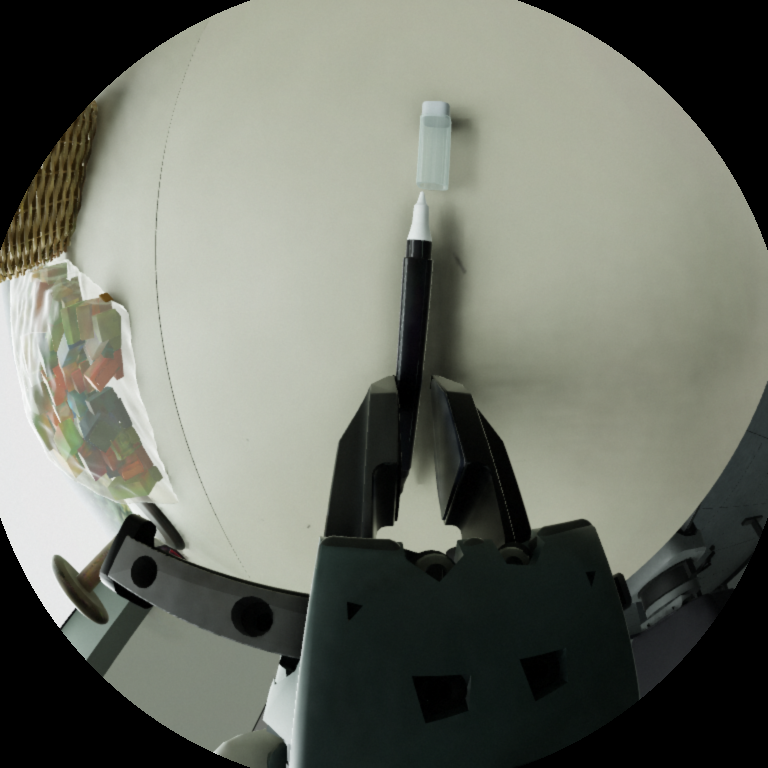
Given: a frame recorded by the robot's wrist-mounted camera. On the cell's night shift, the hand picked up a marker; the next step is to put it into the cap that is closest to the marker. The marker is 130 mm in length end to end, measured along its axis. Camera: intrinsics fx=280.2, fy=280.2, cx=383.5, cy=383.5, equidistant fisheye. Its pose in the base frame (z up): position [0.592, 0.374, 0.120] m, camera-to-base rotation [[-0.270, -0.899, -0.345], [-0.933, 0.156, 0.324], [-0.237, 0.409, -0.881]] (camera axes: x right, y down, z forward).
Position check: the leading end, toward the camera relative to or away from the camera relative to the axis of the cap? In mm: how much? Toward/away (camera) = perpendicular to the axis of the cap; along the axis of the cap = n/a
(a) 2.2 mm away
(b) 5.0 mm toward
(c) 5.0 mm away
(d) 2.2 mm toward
d
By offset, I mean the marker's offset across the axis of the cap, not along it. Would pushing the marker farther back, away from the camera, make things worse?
No
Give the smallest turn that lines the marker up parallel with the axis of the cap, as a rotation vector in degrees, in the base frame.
[0, -1, -1]
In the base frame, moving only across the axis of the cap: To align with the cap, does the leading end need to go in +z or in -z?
-z
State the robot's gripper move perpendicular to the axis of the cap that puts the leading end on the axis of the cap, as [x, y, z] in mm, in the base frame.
[-1.0, -2.8, -2.6]
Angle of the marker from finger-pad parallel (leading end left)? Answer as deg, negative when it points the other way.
-1
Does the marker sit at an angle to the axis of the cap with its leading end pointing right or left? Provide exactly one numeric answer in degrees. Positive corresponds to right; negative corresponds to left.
-1
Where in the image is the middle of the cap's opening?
(432, 186)
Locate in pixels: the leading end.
(422, 191)
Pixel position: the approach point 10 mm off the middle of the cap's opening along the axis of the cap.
(430, 213)
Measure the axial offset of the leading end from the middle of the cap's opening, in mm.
2.7 mm
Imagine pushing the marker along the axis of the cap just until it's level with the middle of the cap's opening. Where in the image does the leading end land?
(422, 183)
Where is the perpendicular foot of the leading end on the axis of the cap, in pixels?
(432, 193)
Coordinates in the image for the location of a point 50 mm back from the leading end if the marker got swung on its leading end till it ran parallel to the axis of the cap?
(410, 334)
